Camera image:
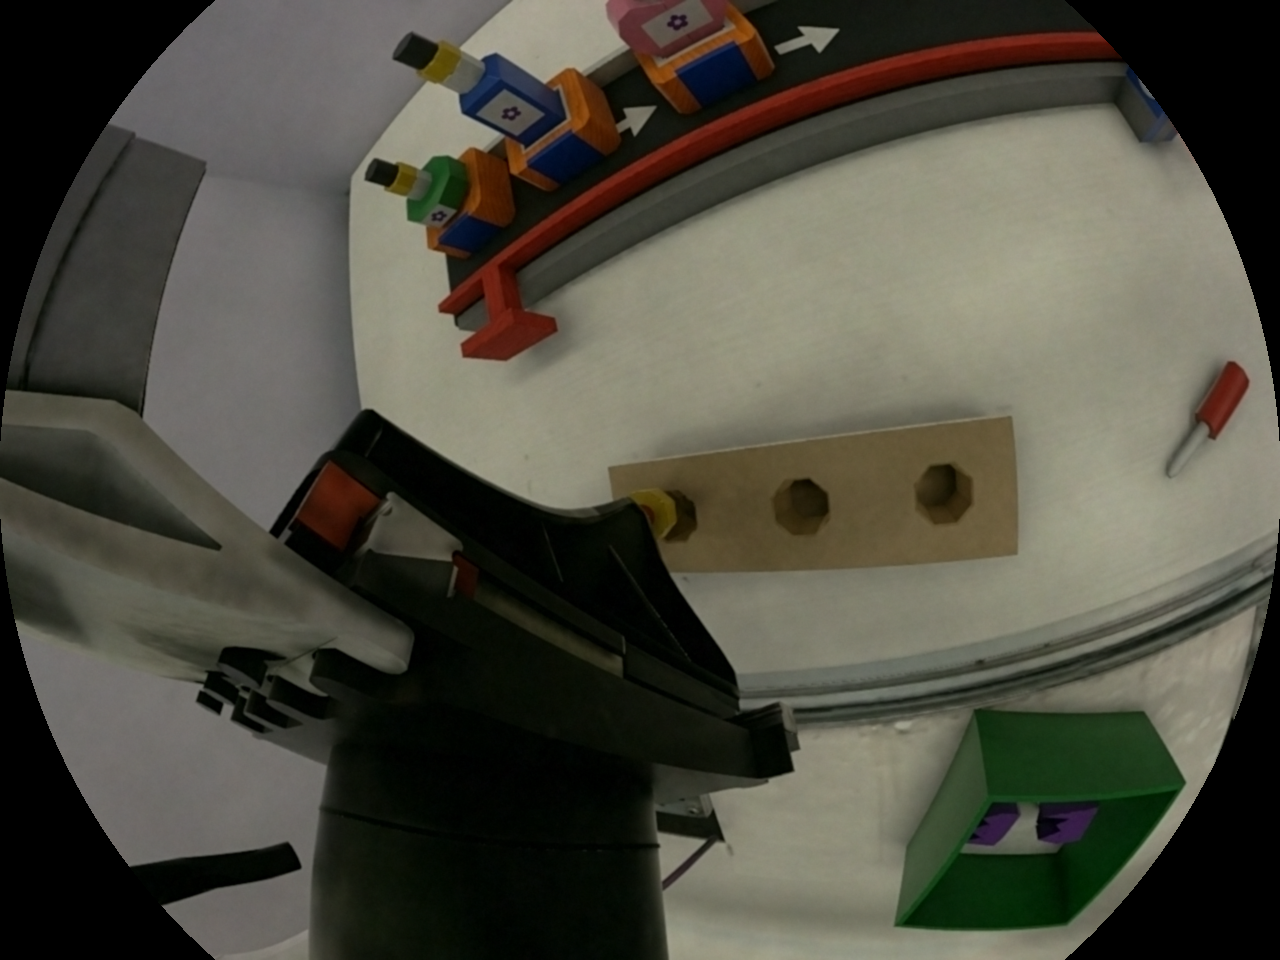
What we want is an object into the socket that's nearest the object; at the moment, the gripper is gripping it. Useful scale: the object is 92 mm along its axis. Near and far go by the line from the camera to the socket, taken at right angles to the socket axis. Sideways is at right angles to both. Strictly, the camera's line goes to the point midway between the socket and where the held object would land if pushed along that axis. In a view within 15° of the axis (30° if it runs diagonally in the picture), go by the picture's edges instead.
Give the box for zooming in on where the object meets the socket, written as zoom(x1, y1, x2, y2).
zoom(630, 440, 750, 560)
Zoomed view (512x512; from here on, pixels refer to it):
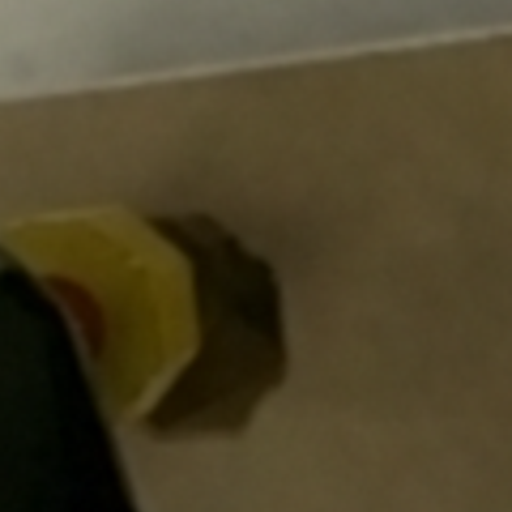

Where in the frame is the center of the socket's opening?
(180, 329)

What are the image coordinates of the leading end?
(147, 290)

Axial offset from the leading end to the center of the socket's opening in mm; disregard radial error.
4.0 mm

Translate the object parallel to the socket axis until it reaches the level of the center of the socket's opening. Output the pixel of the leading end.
(163, 284)

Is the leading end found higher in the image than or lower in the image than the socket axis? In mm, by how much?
higher, 5.4 mm

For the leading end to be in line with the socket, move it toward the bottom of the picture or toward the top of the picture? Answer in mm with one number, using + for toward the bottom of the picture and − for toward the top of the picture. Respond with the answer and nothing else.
5.4

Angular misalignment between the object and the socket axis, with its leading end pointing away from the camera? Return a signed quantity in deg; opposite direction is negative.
10

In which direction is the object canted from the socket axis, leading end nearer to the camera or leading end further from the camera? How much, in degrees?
further, 10 degrees
